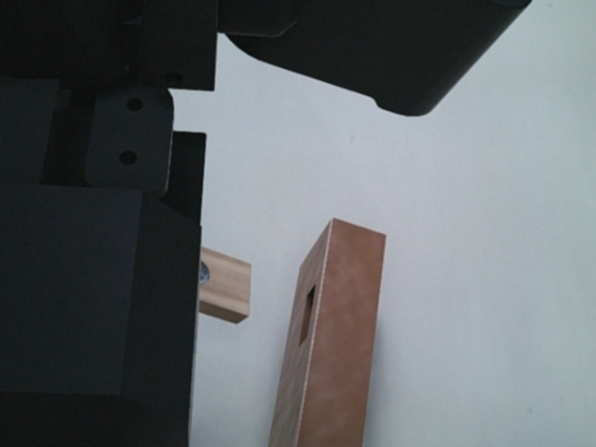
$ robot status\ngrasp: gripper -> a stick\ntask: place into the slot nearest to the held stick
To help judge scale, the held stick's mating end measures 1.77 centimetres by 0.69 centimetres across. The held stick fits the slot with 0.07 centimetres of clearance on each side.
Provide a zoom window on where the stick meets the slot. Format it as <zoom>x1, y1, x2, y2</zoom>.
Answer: <zoom>170, 220, 360, 410</zoom>
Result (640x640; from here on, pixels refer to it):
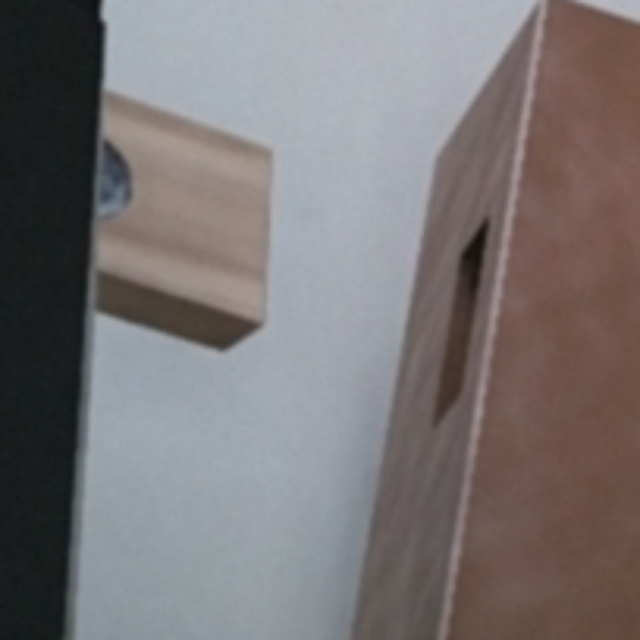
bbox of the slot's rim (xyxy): [430, 211, 491, 434]
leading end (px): (249,249)
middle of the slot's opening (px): (461,322)
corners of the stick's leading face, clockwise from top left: (233,177), (274,147), (267,326), (224,354)
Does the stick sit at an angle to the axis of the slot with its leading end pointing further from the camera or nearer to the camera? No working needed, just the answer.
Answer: further
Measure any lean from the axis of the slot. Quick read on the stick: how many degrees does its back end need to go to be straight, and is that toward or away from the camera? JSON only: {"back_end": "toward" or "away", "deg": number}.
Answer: {"back_end": "away", "deg": 19}
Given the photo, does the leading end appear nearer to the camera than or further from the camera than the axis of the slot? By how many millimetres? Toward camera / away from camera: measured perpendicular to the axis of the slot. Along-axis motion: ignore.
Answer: 1.9 mm nearer
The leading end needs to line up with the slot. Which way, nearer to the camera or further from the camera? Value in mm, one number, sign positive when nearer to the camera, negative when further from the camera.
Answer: -1.9
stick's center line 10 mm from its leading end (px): (152,217)
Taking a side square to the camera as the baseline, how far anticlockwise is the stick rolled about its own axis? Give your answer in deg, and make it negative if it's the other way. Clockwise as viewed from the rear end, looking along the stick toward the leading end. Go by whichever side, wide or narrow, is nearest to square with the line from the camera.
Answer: 32
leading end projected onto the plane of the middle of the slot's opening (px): (467,317)
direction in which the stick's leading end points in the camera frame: [0.81, 0.32, 0.49]
